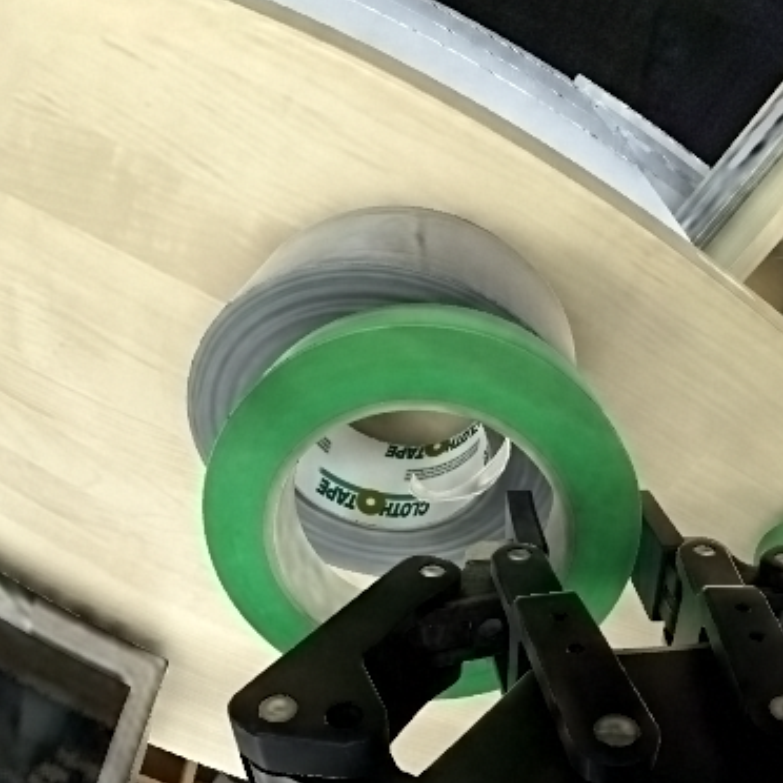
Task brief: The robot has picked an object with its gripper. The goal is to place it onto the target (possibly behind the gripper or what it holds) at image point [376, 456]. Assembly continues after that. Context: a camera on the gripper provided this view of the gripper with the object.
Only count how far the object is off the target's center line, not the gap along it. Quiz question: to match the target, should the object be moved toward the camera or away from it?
Away from it
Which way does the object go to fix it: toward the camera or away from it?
Away from the camera, 10.9 mm.
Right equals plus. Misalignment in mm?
16.4 mm
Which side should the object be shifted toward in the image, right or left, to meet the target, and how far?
Left, 16.4 mm
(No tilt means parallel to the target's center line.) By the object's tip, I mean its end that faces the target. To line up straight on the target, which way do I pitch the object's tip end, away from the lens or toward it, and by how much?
Toward the lens, 18°
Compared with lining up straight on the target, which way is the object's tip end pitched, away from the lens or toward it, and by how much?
Away from the lens, 18°
